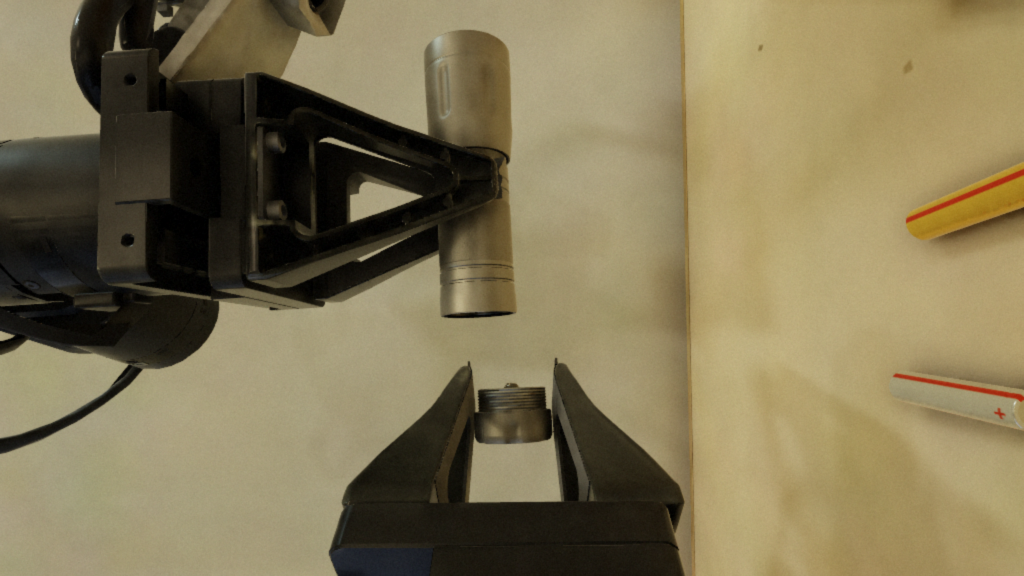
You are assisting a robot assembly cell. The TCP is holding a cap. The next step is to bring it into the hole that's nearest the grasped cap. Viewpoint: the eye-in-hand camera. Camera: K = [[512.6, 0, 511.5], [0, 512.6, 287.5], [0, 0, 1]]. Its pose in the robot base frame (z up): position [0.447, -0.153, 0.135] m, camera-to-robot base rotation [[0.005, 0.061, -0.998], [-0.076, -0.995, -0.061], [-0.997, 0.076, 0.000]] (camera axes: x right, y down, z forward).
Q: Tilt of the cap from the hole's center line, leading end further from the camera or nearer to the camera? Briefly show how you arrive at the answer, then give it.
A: If it were straight, the cap would be seen about 93° from end-on
It's seen about 89° from end-on
Its tail end leans 93 - 89 = 4° nearer to the camera, so its leading end points further from the camera
=> Further
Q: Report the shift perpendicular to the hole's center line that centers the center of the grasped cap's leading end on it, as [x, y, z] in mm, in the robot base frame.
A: [3.4, 0.8, 9.9]
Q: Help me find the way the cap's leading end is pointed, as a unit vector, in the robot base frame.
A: [-0.27, 0.96, -0.03]
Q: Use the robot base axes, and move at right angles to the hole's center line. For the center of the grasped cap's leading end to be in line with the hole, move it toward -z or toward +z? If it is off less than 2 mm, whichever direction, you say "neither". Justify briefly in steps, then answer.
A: Move to the right ≈ -10.0 mm, along [-0.04, -0.03, -1.00]
Move further from the camera ≈ -3.0 mm, along [-0.98, -0.19, 0.04]
z: -10.0 × -1.0 + -3.0 × 0.04 = 9.9 mm
=> +z
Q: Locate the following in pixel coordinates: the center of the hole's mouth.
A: (479, 314)
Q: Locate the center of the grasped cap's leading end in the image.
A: (511, 382)
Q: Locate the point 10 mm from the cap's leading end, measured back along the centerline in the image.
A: (512, 412)
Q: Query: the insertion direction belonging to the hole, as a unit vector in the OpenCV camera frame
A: [-0.05, -0.99, 0.13]
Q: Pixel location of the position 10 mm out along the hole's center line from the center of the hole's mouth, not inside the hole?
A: (480, 343)
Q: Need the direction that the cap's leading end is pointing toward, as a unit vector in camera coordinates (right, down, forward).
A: [-0.04, -0.98, 0.21]
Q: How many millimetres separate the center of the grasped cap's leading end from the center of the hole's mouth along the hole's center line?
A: 23.9 mm
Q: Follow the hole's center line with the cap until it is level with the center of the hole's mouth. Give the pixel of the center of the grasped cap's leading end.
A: (507, 314)
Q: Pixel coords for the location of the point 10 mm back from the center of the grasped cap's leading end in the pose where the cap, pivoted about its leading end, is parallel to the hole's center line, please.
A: (513, 412)
